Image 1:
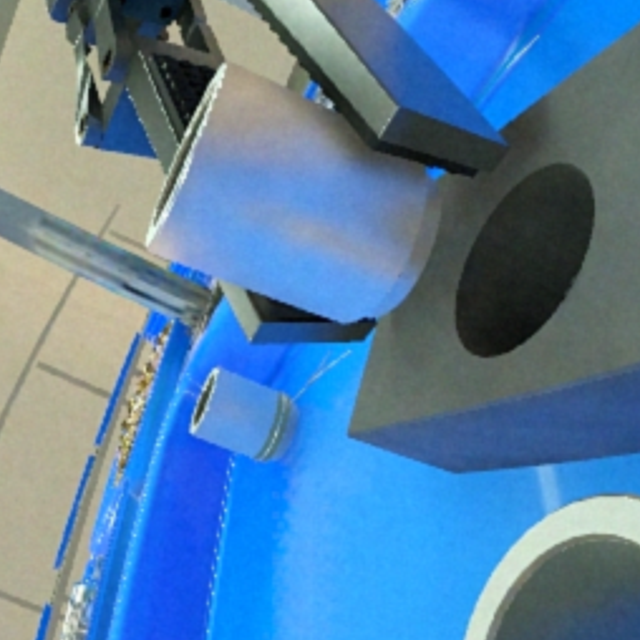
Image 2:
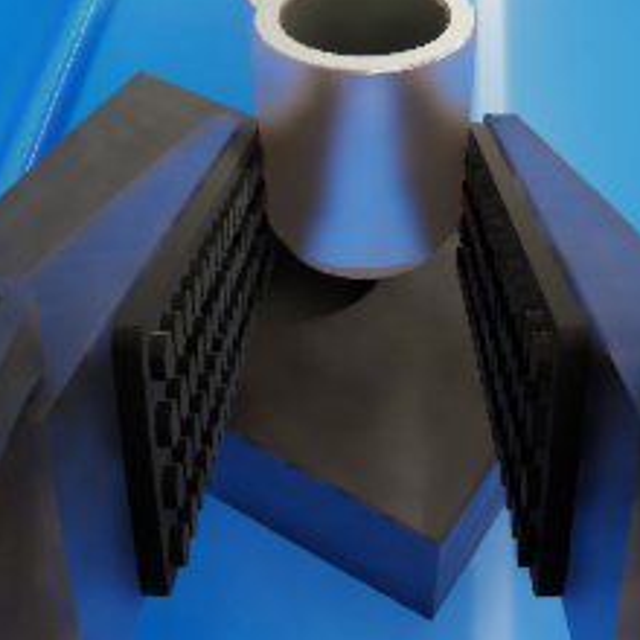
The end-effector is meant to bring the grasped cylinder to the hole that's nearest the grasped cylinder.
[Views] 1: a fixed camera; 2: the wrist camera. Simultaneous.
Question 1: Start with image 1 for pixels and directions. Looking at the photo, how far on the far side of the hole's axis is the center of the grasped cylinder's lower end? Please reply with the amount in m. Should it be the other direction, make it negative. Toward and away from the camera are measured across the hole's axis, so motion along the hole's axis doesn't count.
+0.0106
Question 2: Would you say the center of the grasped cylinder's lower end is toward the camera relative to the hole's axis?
no
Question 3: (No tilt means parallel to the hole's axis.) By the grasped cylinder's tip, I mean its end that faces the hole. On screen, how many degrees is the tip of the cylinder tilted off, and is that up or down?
3°, up
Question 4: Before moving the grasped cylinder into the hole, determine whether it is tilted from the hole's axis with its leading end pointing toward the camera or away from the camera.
away
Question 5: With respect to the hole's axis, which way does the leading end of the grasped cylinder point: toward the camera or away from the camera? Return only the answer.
away
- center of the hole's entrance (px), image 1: [518, 256]
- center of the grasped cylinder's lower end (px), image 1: [395, 245]
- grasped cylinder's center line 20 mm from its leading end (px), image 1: [262, 188]
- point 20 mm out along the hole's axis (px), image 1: [385, 183]
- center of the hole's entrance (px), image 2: [295, 244]
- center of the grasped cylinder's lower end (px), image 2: [364, 225]
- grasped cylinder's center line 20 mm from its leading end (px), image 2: [364, 95]
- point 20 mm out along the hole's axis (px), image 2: [286, 140]
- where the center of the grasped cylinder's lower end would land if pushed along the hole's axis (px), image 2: [365, 283]
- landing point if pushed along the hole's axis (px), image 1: [464, 280]
